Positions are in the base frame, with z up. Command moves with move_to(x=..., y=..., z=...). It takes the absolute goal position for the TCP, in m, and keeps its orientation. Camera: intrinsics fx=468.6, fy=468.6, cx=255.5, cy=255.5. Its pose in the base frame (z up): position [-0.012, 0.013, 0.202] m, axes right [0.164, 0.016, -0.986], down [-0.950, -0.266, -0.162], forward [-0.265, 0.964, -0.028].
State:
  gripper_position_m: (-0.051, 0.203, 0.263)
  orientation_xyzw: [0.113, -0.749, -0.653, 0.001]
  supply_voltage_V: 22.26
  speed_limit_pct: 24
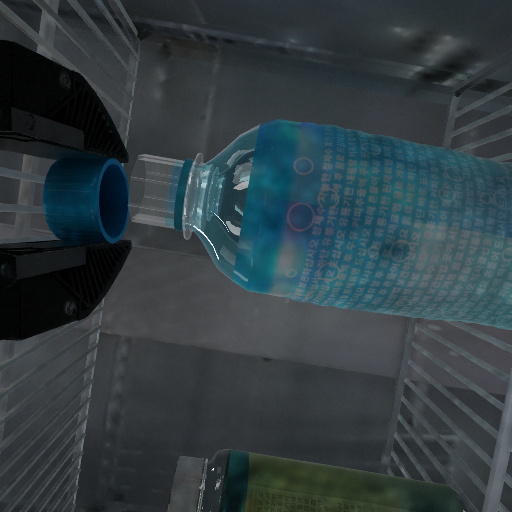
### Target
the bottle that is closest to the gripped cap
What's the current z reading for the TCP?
0.263 m
